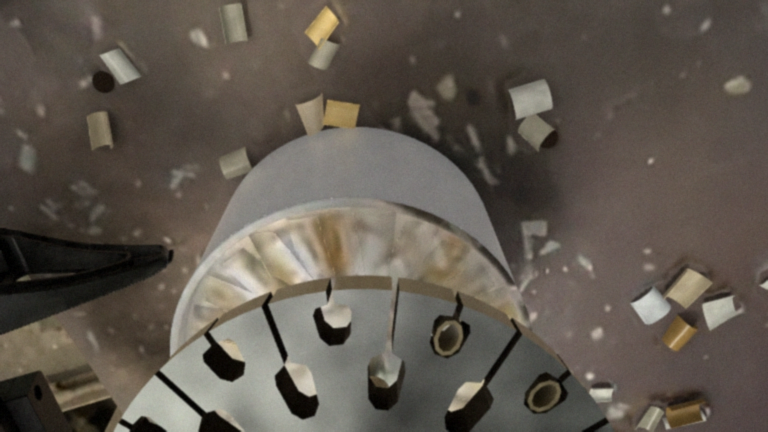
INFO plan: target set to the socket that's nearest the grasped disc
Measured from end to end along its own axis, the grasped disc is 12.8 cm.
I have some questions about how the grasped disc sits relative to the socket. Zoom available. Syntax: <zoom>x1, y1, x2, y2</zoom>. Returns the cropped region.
<zoom>300, 262, 470, 432</zoom>
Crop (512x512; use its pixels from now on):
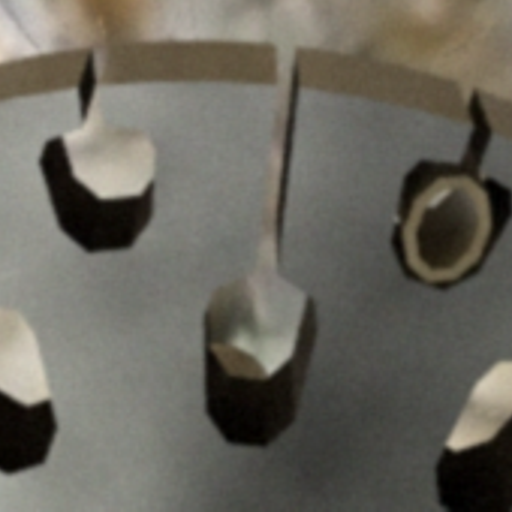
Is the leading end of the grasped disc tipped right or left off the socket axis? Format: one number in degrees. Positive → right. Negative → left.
2
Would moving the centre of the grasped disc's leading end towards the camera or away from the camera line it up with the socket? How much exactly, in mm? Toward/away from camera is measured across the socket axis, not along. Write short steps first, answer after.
Leading end at (218, 395), socket at (159, 305)
Gap along the axis ≈ 10.2 mm
Pushed straight in, it lands at (218, 342)
Its miss has a component of 36.4 px away from the camera
Scale that way ≈ 6.7 px/mm
Offset = 36.4 / 6.7 = 5.4 mm
=> 5.4 mm towards
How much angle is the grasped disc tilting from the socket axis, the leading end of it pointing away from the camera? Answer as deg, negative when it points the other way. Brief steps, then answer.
If it were straight, the grasped disc would be seen about 39° from end-on
It's seen about 24° from end-on
Its rear end leans 39 - 24 = 15° towards the camera, so its leading end points away from the camera
=> 15
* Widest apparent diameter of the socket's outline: 206 px
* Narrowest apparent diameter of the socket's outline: 170 px
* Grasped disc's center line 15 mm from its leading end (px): (215, 451)
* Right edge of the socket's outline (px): (262, 306)
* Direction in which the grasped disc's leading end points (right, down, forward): [0.00, -0.15, 0.99]
